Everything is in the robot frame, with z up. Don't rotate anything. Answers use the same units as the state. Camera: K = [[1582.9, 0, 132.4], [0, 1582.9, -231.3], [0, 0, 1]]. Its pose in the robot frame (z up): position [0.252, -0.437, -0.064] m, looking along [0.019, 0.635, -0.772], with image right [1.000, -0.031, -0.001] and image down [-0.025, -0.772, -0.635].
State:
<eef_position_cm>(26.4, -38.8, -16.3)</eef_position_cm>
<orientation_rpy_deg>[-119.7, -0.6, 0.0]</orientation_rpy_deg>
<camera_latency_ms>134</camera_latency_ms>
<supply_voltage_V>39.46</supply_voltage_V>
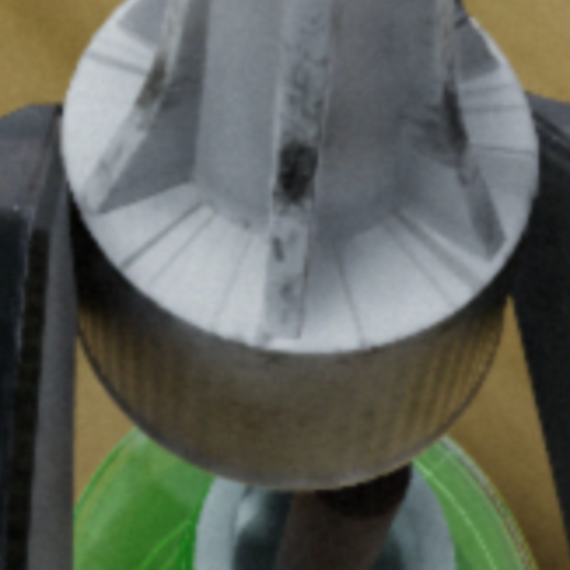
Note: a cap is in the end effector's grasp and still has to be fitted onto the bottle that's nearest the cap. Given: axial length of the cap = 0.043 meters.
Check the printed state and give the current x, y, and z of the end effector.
(26.4, -38.8, -16.3)

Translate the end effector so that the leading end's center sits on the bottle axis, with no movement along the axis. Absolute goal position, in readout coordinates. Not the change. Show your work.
Now at (26.4, -38.8, -16.3)
Move by (0.5, -1.0, 0.0)
x: 26.4 + 0.5 = 26.9
y: -38.8 - 1.0 = -39.8
z: -16.3 + 0.0 = -16.3
Answer: (26.9, -39.8, -16.3)

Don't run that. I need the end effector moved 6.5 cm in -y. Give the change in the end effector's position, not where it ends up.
(0.0, -6.5, 0.0)
